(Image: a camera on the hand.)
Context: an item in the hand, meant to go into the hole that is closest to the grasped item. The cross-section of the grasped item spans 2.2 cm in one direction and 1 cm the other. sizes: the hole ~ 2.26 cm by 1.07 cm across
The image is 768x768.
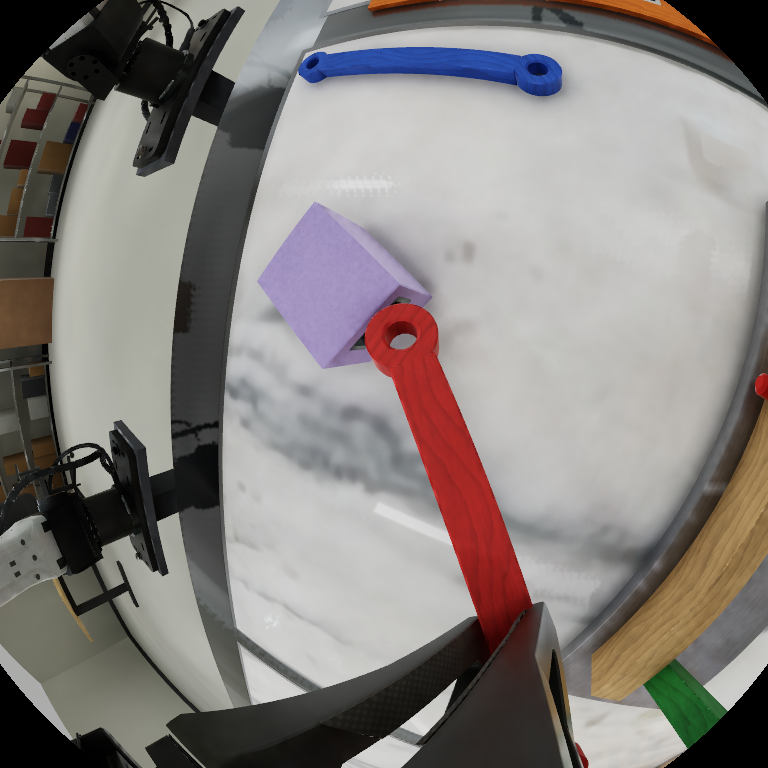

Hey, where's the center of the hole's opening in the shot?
(380, 324)
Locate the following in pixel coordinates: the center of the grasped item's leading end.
(391, 313)
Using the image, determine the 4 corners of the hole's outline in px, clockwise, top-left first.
(395, 301), (406, 304), (367, 345), (353, 346)
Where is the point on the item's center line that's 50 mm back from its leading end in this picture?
(450, 462)
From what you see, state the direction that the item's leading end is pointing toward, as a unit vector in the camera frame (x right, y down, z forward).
[-0.31, -0.87, 0.38]
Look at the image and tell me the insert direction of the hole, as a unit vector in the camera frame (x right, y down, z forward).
[-0.63, -0.76, 0.19]
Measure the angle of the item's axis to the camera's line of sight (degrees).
56 deg
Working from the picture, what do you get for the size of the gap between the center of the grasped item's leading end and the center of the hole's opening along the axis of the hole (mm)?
4.1 mm
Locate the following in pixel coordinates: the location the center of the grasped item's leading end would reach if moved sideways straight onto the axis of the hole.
(387, 332)
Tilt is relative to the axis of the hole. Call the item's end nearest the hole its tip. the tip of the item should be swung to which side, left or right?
left
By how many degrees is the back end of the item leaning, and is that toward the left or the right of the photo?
16°, toward the left.
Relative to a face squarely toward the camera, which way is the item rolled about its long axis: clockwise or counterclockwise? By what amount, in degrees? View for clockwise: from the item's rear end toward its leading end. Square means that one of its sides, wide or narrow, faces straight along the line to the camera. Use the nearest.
Clockwise, 3 deg
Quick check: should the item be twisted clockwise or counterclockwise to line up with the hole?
counterclockwise
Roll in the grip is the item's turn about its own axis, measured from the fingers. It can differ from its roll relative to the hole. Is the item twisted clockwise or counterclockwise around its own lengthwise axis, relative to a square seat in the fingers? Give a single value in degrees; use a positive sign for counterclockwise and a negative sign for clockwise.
-26
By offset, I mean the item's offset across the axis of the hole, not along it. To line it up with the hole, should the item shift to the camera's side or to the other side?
the other side
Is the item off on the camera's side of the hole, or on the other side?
the camera's side
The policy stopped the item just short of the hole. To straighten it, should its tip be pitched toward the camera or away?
Its tip should be pitched toward the camera.
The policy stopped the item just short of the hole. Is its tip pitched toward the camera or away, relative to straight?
Its tip is pitched away from the camera.
